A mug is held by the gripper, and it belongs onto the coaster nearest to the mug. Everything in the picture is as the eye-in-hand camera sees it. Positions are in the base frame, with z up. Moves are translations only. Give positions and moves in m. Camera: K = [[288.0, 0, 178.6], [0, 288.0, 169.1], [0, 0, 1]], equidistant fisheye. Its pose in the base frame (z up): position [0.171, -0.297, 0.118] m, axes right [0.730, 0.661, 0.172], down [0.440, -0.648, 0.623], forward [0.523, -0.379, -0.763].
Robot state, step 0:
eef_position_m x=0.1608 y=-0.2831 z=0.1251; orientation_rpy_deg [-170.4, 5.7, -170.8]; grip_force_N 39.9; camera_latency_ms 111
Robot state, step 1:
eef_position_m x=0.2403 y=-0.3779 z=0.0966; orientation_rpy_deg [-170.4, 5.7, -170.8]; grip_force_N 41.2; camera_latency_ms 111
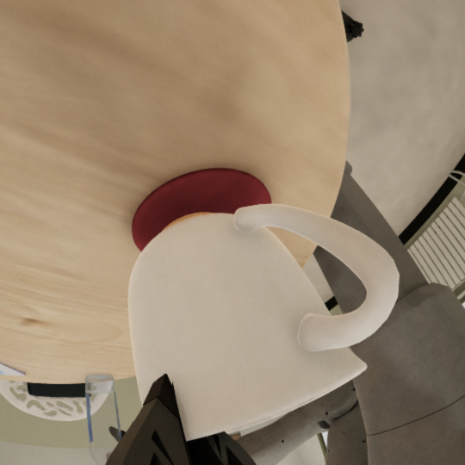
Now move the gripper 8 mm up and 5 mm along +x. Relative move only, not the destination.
x=0.0050 y=0.0000 z=0.0080
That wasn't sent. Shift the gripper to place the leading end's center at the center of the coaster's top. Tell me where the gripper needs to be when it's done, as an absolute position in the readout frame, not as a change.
x=0.2548 y=-0.3778 z=0.0796
